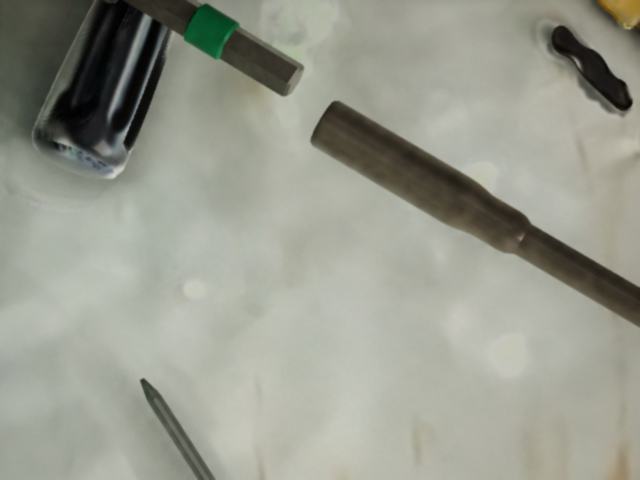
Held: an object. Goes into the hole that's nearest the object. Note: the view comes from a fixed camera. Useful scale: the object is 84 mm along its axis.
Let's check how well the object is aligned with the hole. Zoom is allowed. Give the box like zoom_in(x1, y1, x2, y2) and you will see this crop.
zoom_in(180, 0, 400, 220)
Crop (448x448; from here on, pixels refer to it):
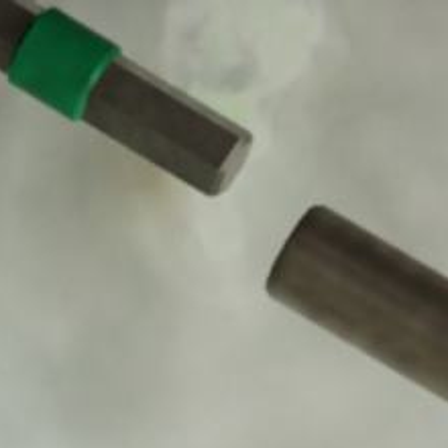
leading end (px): [235, 167]
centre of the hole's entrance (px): [290, 248]
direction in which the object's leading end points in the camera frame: [0.85, 0.52, -0.12]
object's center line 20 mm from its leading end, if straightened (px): [89, 82]
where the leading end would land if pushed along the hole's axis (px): [315, 214]
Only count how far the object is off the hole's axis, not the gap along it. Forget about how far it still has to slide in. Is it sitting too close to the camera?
No
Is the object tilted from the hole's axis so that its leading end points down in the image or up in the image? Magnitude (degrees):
down, 1°
